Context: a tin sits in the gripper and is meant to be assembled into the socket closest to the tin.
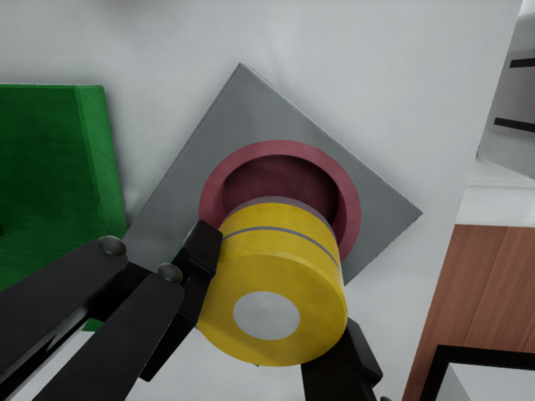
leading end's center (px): (276,249)
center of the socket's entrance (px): (278,220)
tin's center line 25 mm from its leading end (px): (267,310)
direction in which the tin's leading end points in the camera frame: [0.11, -0.45, 0.88]
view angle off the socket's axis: 24.6 degrees
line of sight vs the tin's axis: 36.4 degrees
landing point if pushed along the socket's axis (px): (276,245)
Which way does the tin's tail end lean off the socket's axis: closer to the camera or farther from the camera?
farther
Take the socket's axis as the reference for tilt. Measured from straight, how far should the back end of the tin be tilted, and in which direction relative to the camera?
6.5°, toward the camera
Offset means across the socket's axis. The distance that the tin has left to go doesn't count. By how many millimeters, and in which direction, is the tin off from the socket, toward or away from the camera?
8.8 mm away from the camera
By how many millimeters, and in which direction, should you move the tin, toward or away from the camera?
8.8 mm toward the camera
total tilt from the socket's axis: 7.0 degrees
